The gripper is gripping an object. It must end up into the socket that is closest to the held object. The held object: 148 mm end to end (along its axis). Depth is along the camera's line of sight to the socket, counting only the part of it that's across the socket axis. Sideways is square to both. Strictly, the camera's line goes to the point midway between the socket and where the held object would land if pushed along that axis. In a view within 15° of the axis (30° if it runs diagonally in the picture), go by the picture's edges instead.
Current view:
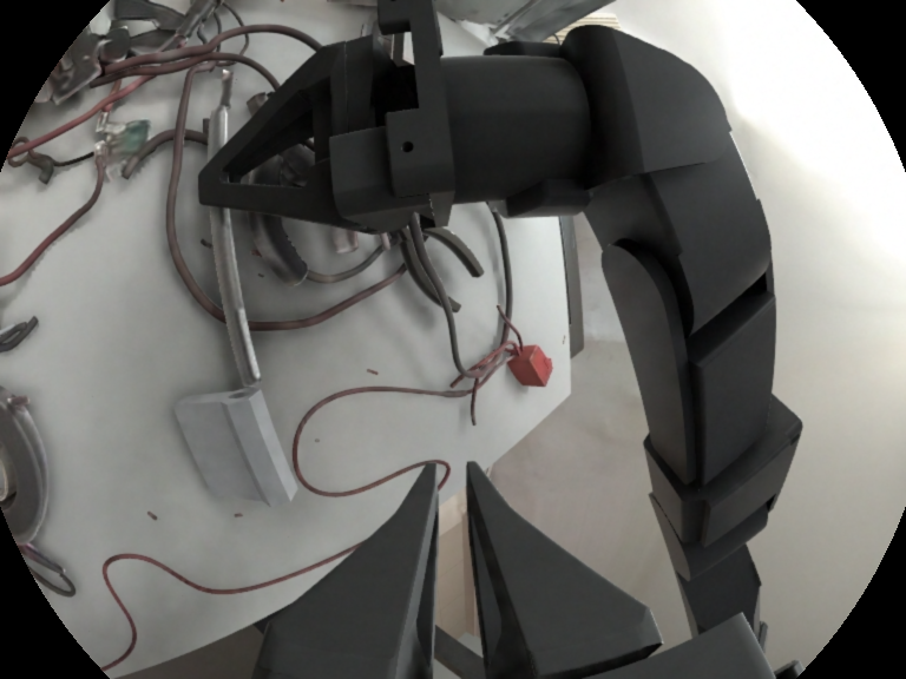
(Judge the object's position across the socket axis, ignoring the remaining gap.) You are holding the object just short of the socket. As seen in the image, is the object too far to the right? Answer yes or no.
Yes
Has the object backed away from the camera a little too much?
Yes
